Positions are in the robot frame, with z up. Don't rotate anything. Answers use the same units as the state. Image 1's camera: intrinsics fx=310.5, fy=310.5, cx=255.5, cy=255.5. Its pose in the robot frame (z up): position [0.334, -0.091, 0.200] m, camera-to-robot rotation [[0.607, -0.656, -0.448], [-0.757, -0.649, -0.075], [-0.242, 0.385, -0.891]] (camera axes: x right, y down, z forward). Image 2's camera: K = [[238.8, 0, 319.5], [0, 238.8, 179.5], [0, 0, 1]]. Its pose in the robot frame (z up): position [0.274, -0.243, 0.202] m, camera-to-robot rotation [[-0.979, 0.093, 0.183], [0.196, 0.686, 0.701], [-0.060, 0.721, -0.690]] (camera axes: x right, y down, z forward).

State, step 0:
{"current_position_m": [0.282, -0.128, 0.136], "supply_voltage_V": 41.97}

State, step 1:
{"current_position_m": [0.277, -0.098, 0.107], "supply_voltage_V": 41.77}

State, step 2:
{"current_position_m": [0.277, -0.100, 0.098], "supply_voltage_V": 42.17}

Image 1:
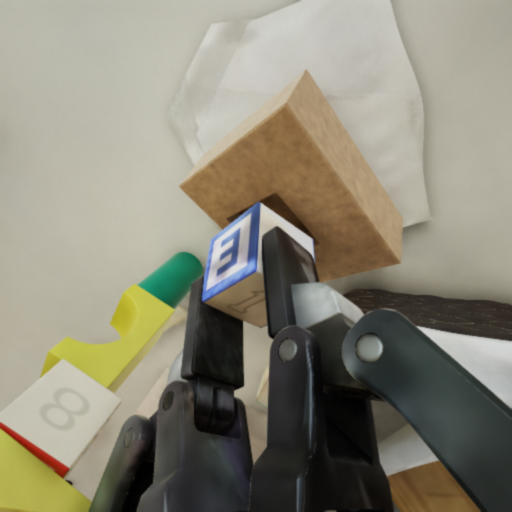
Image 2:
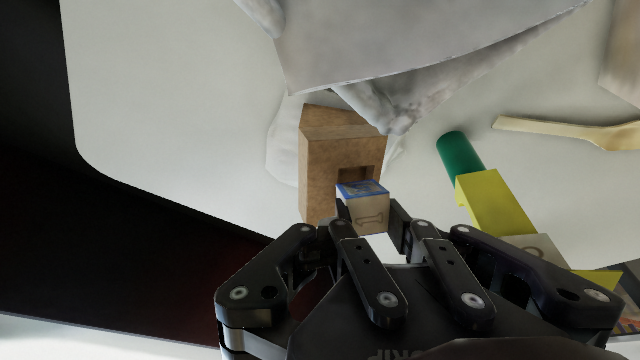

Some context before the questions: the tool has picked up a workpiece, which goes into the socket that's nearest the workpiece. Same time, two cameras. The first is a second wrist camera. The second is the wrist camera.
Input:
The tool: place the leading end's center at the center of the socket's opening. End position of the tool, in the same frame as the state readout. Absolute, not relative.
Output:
[0.277, -0.102, 0.083]

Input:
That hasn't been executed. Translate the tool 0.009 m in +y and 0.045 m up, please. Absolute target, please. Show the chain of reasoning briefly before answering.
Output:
Now at [0.277, -0.100, 0.098]
Move by [0.000, 0.009, 0.045]
x: 0.277 + 0.000 = 0.277
y: -0.100 + 0.009 = -0.091
z: 0.098 + 0.045 = 0.143
Final answer: [0.277, -0.091, 0.143]

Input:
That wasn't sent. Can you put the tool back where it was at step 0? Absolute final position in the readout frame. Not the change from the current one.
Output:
[0.282, -0.128, 0.136]
